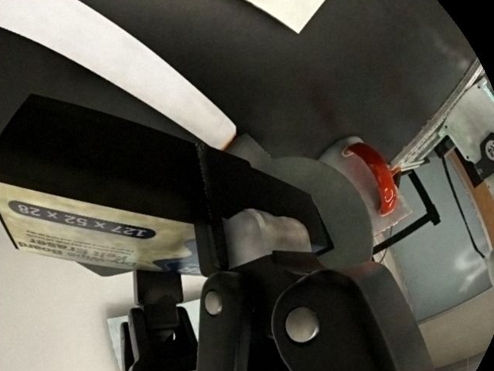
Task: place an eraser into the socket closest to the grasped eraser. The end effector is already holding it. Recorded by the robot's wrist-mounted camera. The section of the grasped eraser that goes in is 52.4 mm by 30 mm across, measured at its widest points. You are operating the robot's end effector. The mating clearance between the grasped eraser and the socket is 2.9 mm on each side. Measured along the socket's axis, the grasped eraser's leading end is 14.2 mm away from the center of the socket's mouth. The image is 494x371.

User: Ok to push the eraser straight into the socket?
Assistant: No. Swing the eraser's back end 24° right and 5° down in the image, pivoting on its leading end. Twist it 4° counterclockwise, as seen from its back end. Shift the eraser 3 mm left. Then guide it straight in.

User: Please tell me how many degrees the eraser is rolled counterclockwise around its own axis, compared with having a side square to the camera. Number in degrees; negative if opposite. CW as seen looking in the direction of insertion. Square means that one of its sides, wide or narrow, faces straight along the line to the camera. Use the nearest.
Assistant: 32
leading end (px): (282, 239)
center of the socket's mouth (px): (282, 241)
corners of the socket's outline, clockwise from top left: (234, 235), (311, 195), (336, 247), (252, 284)
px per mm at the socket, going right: 1.5
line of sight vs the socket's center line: 13°
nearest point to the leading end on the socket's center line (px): (277, 239)
